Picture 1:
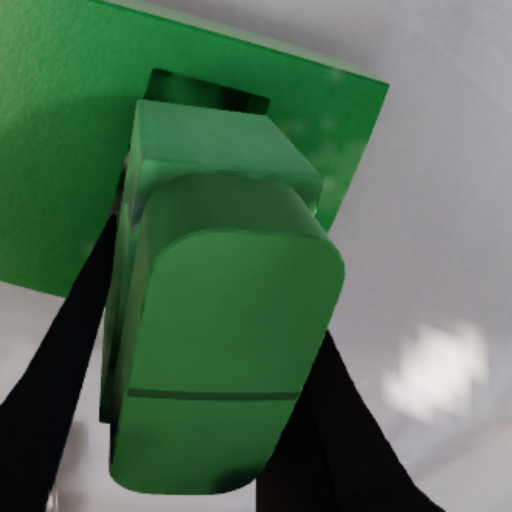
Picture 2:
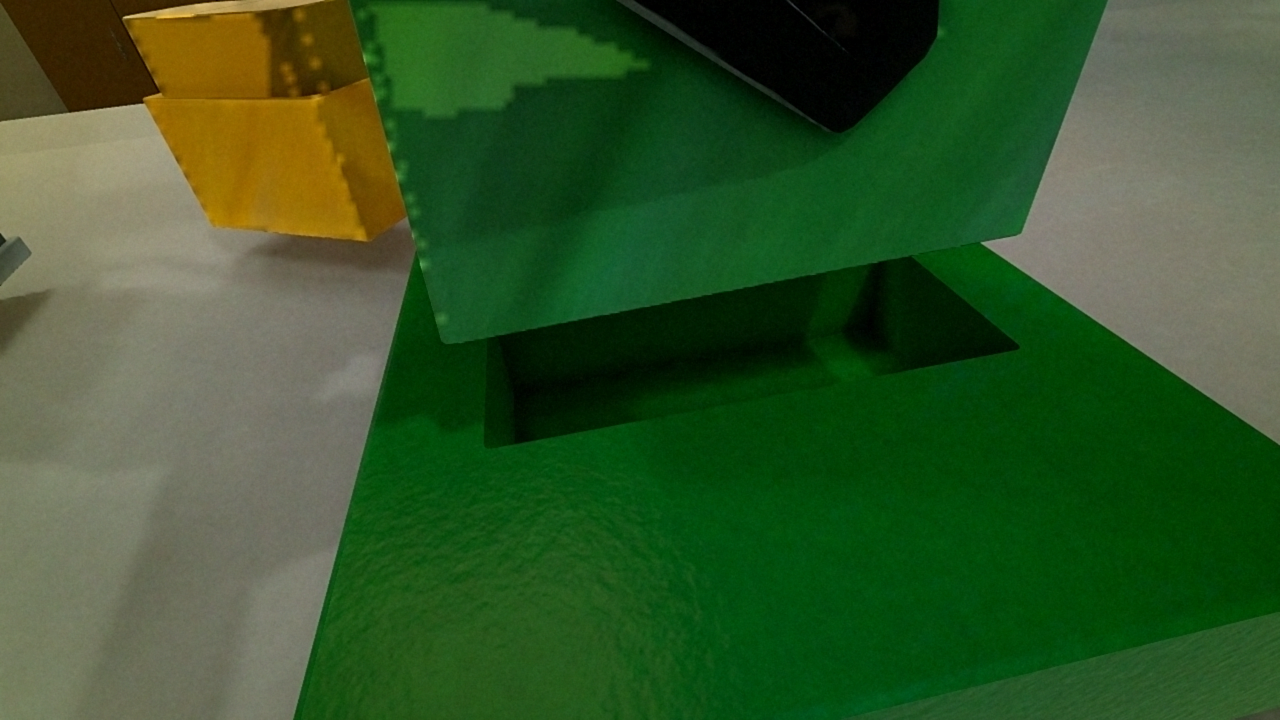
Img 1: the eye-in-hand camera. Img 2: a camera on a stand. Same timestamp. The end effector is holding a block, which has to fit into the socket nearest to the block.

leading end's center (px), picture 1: (181, 227)
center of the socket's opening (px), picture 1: (177, 191)
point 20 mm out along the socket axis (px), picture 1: (183, 230)
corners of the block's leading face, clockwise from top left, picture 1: (137, 98), (268, 115), (216, 327), (104, 318)
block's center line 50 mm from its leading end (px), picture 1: (210, 366)
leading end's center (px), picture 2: (707, 224)
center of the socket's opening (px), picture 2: (724, 321)
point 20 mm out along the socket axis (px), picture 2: (724, 174)
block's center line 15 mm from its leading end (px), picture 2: (712, 87)
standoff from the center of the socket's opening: 1.45 cm
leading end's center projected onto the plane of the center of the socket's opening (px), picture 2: (708, 327)
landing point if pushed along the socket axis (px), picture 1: (176, 199)
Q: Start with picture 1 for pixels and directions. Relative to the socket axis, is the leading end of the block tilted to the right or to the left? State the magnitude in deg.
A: left, 1°
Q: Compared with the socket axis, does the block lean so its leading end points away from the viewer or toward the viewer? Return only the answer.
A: away
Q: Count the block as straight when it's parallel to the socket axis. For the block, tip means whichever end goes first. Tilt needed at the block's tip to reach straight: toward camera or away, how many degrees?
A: Toward, 3°
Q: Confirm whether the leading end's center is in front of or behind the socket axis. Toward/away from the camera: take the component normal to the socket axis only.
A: behind
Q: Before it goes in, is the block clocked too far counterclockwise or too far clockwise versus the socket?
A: counterclockwise
